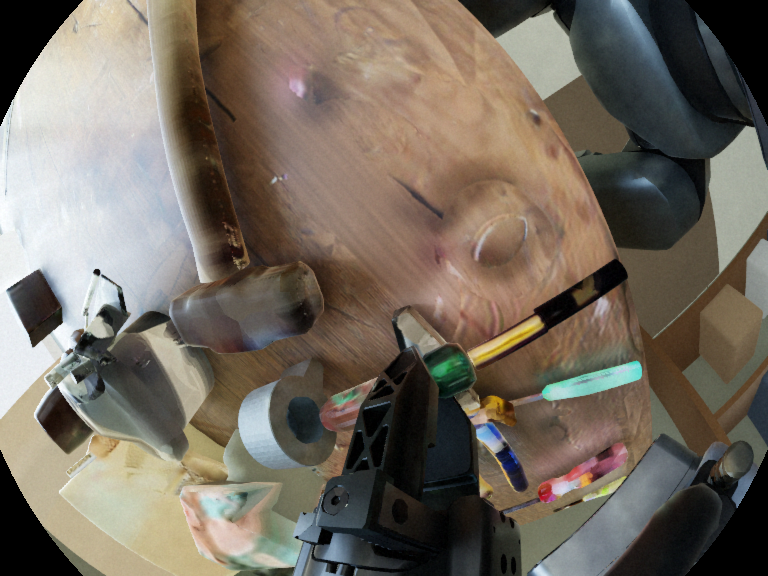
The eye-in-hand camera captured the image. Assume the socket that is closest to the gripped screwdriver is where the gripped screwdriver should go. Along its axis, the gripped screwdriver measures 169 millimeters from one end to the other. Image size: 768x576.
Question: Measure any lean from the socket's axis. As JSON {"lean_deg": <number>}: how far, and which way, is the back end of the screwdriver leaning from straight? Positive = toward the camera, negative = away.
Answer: {"lean_deg": -2.2}
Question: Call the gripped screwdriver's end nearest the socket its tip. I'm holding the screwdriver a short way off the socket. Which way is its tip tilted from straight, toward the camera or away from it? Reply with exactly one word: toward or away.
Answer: toward
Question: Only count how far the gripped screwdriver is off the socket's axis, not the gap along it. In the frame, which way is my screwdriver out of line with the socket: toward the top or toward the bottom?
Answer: bottom
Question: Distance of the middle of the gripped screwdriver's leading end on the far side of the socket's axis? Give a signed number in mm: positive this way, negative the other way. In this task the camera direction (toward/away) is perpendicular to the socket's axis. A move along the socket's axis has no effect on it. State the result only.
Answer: +13.0
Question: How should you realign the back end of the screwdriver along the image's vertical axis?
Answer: Tilt it down
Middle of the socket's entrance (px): [306, 419]
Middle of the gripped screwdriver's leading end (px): [328, 418]
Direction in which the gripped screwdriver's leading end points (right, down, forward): [-0.83, 0.48, 0.27]
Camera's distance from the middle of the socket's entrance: 15.9 cm
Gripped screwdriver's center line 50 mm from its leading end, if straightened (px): [406, 393]
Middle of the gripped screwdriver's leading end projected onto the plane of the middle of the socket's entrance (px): [322, 419]
